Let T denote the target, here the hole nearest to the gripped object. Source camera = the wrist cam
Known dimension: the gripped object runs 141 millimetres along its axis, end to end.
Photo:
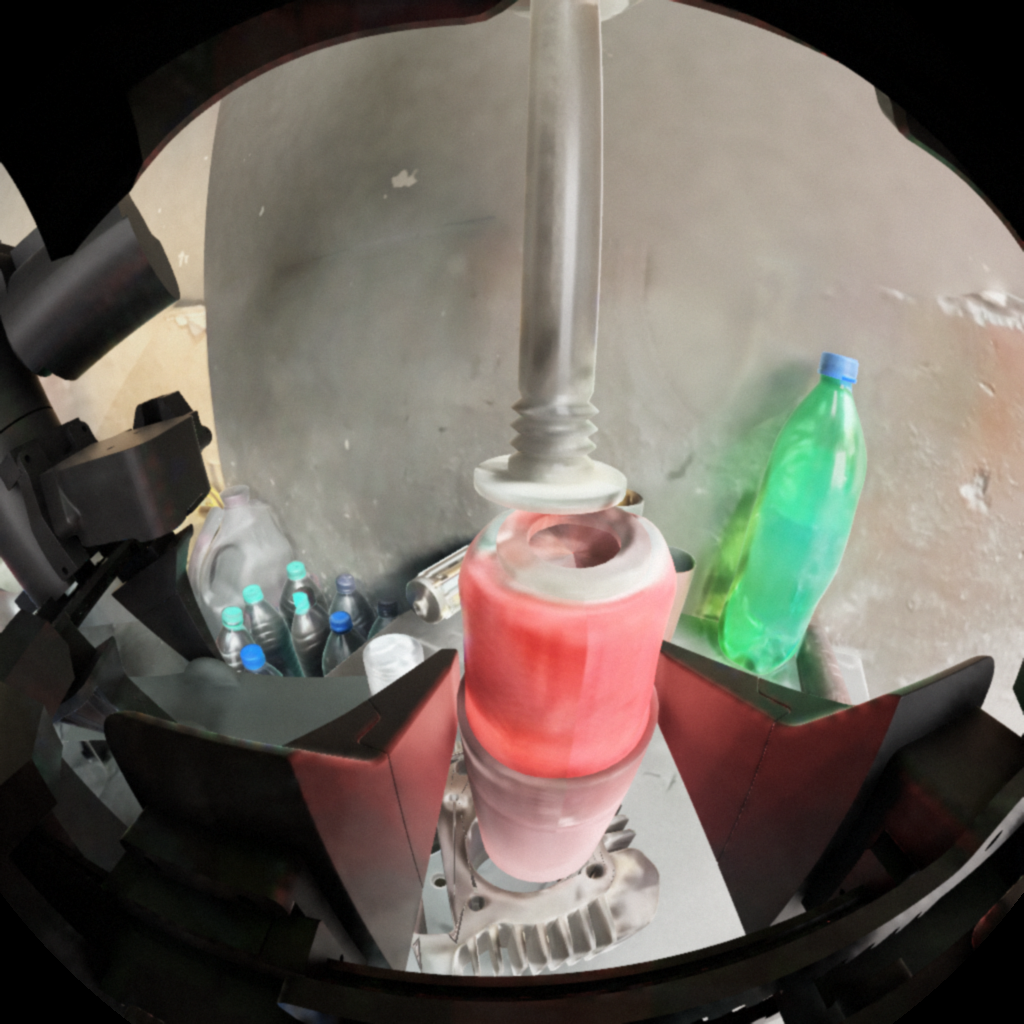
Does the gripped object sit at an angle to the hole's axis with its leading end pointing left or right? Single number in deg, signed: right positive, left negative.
+1
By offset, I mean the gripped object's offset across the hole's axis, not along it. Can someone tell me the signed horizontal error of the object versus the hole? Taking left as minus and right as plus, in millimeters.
+6 mm
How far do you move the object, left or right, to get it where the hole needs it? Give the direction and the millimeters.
6 mm left
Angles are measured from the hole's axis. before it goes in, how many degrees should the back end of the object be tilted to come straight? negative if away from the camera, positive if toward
-6°
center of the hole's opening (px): (523, 843)
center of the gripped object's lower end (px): (539, 829)
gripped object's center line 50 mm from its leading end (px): (547, 780)
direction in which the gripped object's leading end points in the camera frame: [0.00, 0.87, 0.50]
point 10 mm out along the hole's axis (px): (524, 834)
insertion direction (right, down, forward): [-0.04, 0.91, 0.41]
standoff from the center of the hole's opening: 18 mm
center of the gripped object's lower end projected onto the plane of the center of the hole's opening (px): (536, 845)
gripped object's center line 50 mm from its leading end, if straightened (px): (553, 767)
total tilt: 6°
